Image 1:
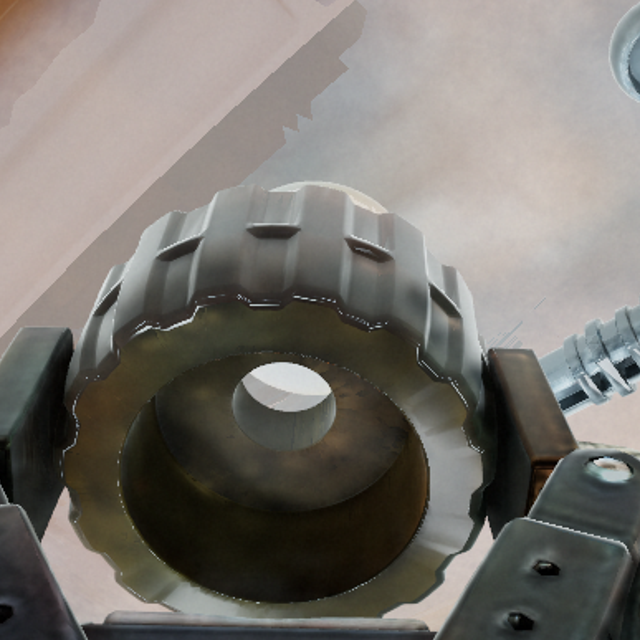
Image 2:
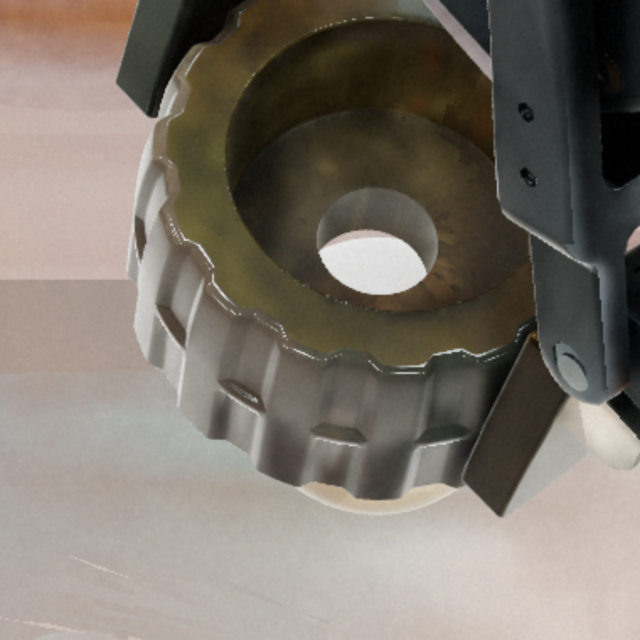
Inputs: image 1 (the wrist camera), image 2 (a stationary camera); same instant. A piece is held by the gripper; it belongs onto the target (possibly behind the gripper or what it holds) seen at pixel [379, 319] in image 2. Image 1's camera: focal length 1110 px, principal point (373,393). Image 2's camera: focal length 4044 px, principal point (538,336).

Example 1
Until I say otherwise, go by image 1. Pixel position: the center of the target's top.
(307,349)
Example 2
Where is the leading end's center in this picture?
(289,367)
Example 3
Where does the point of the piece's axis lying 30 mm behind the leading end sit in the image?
(275,480)
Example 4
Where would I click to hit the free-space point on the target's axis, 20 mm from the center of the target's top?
(298,427)
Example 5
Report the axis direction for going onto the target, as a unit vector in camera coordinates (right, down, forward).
[0.02, -0.61, 0.80]
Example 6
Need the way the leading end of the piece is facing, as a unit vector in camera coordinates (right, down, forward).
[0.00, -0.52, 0.85]
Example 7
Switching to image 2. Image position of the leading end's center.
(368,285)
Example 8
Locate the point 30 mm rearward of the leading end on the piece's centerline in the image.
(392,168)
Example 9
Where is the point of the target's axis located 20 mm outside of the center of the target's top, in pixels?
(380,251)
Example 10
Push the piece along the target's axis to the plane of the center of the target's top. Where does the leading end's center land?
(368,304)
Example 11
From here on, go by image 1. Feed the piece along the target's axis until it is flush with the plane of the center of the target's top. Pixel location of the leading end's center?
(291,346)
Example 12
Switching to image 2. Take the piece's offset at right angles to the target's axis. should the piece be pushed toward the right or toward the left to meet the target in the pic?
toward the right
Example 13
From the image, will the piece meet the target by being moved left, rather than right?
No
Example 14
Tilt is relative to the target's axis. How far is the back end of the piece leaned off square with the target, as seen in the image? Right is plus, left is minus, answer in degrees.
5°
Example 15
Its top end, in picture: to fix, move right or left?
left
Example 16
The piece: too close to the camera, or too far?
Too far
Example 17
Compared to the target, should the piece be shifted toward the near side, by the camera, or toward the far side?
Toward the near side, 2.1 mm.
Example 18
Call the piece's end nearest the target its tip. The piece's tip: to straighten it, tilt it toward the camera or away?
Away, by 3°.
